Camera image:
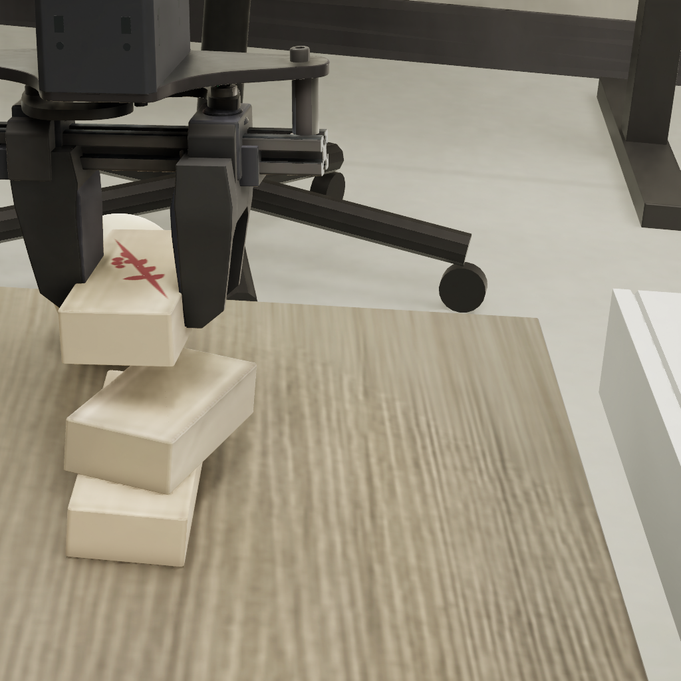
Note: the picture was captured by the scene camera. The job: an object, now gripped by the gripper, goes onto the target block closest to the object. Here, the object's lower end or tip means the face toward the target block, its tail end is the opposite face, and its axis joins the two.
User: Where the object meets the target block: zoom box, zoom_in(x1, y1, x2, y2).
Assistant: zoom_in(0, 130, 420, 550)
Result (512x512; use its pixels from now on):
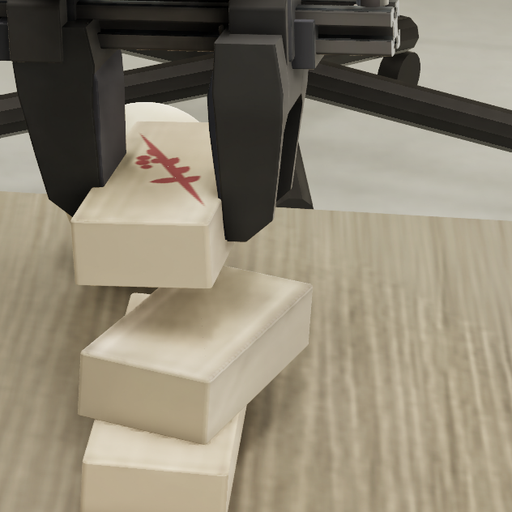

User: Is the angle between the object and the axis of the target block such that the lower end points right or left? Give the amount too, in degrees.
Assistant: Right, 7°

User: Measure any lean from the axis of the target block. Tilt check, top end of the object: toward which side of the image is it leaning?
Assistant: Left

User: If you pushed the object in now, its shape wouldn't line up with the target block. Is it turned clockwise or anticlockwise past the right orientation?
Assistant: It's turned anticlockwise past it.

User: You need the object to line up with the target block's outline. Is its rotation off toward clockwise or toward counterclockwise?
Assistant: It's off toward counterclockwise.

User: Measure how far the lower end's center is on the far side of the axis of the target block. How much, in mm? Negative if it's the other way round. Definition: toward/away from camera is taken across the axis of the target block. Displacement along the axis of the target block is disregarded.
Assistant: 13.1

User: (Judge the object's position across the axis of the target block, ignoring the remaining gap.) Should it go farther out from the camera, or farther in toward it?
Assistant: Farther in toward the camera, 13.1 mm.

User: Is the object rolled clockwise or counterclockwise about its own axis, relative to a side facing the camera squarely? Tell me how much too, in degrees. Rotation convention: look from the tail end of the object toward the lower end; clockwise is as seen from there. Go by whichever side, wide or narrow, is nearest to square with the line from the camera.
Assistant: Clockwise, 13°

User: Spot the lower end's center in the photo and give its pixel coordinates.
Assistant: (173, 232)

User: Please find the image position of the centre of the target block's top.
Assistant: (200, 315)

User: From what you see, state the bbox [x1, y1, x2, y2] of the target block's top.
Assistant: [76, 256, 316, 380]

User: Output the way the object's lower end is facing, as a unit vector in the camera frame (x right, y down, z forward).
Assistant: [0.03, 0.93, 0.38]

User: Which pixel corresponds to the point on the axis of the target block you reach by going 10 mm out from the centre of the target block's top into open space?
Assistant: (203, 272)

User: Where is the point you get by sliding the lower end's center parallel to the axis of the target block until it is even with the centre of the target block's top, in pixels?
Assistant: (169, 290)

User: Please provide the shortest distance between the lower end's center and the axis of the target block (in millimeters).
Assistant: 14.8 mm
